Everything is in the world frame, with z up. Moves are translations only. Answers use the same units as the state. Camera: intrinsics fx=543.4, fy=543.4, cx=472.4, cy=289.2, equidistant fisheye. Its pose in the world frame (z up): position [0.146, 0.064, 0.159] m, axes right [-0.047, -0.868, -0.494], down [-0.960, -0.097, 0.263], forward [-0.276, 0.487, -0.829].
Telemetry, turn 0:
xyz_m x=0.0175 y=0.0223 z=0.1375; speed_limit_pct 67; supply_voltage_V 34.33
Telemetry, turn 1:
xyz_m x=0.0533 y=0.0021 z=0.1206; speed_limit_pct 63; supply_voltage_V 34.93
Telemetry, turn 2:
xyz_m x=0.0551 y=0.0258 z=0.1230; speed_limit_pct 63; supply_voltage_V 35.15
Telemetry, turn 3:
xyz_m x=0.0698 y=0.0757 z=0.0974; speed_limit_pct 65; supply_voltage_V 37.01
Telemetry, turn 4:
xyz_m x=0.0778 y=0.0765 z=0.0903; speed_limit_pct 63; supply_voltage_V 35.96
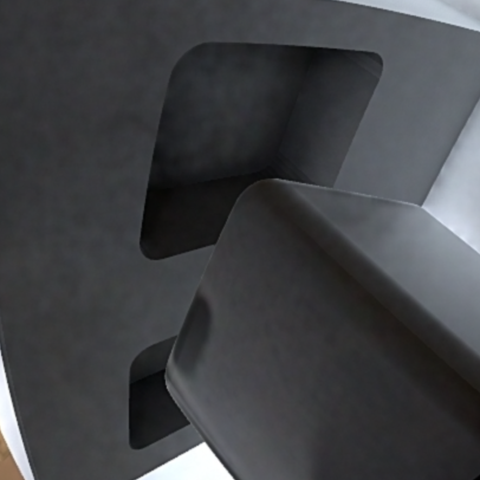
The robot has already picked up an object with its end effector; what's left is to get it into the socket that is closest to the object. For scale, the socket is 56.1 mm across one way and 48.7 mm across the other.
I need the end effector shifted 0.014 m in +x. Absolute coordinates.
x=0.0918 y=0.0765 z=0.0903
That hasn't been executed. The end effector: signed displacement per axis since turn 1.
x=0.0245 y=0.0744 z=-0.0303
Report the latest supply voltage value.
35.96 V
